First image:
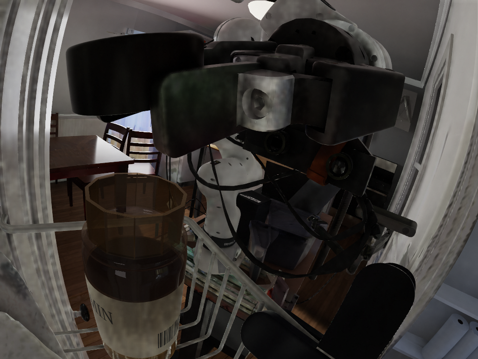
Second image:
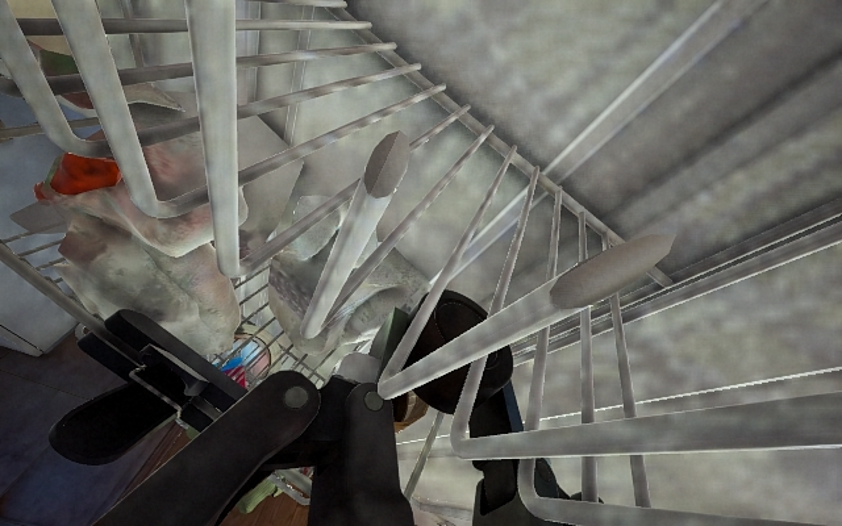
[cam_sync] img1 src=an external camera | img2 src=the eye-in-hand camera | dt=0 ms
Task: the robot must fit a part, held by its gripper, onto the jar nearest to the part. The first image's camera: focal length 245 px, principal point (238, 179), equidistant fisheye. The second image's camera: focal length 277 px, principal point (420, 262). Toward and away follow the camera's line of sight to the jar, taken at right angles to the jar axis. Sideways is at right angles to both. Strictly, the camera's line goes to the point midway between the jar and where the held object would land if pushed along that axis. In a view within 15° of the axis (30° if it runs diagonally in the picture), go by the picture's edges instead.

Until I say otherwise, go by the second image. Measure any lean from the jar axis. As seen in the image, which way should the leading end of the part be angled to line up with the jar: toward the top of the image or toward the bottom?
top
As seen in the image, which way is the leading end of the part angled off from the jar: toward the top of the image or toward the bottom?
bottom
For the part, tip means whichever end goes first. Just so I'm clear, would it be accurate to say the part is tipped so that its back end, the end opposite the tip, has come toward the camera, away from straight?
No
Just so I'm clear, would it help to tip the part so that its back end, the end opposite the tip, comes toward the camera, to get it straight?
Yes
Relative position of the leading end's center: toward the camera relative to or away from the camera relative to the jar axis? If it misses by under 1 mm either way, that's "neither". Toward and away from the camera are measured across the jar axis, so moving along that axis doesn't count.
Away
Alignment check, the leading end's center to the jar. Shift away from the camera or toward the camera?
Toward
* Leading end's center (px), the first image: (137, 96)
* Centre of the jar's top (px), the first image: (136, 190)
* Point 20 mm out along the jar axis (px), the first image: (141, 136)
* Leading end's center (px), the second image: (441, 359)
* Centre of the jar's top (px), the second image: (399, 381)
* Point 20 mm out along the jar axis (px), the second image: (419, 370)
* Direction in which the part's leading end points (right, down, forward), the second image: [-0.52, 0.71, 0.48]
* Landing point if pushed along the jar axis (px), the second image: (405, 379)
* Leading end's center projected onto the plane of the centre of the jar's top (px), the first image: (127, 188)
